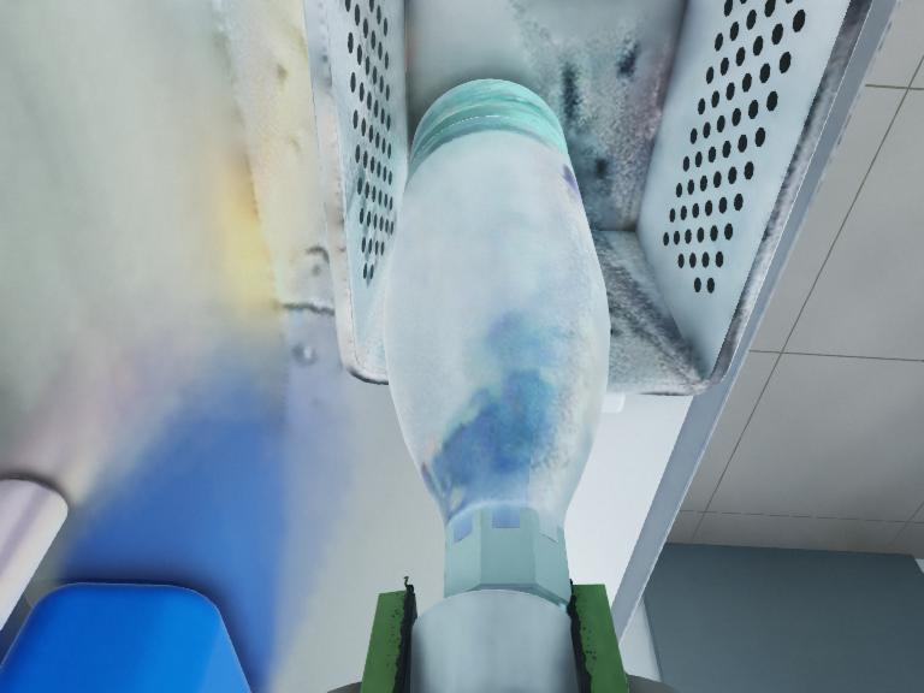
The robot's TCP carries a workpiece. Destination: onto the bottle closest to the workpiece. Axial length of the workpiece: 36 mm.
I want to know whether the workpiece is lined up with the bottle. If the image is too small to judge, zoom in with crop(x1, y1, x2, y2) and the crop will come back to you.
crop(360, 383, 670, 693)
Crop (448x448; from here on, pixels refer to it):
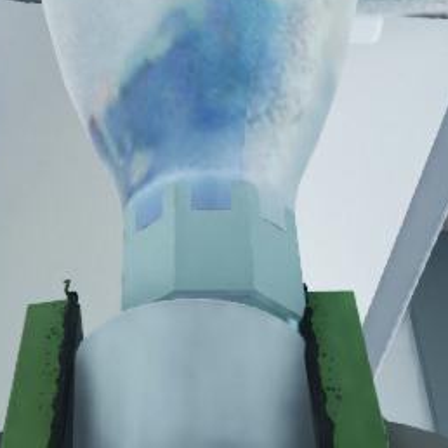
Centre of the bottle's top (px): [213, 339]
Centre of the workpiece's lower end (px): [192, 357]
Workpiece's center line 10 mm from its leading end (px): [194, 426]
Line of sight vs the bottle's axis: 62°
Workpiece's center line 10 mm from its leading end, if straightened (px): [193, 426]
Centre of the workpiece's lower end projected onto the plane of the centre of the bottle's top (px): [191, 339]
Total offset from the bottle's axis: 3.2 mm
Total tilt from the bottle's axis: 1°
